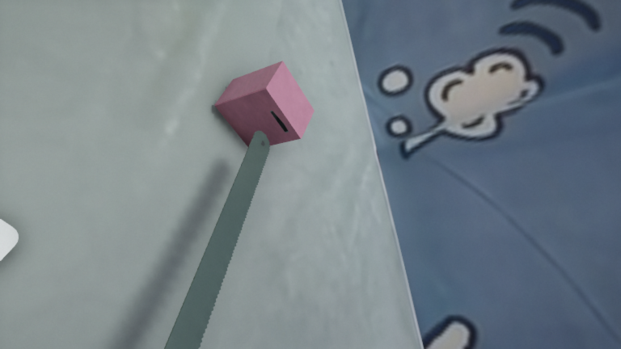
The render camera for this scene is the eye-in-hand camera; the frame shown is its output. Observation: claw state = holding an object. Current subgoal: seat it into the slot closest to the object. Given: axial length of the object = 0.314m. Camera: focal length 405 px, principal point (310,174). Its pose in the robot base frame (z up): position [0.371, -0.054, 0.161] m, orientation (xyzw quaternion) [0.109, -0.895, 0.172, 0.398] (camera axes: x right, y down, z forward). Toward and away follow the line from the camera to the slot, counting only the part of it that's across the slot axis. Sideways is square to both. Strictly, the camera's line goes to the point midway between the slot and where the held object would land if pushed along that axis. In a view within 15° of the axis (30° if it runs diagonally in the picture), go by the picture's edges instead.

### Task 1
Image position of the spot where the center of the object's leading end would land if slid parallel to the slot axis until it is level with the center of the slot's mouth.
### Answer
(275,115)
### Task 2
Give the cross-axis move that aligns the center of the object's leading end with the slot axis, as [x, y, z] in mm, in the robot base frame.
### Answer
[-3.4, 1.4, -0.6]
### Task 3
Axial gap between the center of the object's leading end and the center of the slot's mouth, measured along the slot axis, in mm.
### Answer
13.9 mm
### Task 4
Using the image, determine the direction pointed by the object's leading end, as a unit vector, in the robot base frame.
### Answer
[-0.34, -0.93, -0.15]
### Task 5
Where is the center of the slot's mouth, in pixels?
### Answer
(279,121)
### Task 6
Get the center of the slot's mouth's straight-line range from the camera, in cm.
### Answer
20.1 cm
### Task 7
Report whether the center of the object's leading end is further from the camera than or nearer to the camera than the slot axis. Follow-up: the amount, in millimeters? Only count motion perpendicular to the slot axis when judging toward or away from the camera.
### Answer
2.2 mm nearer
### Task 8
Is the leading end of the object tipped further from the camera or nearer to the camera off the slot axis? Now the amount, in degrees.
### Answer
7 degrees further
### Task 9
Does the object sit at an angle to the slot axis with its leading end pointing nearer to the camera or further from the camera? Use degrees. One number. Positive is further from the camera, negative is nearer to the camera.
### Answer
+7
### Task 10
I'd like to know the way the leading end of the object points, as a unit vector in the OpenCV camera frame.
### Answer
[0.17, -0.70, 0.69]
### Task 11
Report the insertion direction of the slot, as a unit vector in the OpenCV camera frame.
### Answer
[0.30, -0.73, 0.62]
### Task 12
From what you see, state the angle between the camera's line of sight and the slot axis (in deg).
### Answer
47
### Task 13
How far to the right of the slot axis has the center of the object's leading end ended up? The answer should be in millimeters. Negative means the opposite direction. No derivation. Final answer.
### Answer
-3.0
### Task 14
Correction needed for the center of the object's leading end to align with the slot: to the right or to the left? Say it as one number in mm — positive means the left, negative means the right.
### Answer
-3.0
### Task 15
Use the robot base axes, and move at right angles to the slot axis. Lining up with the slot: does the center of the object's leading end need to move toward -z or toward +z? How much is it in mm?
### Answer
0.6 mm -z
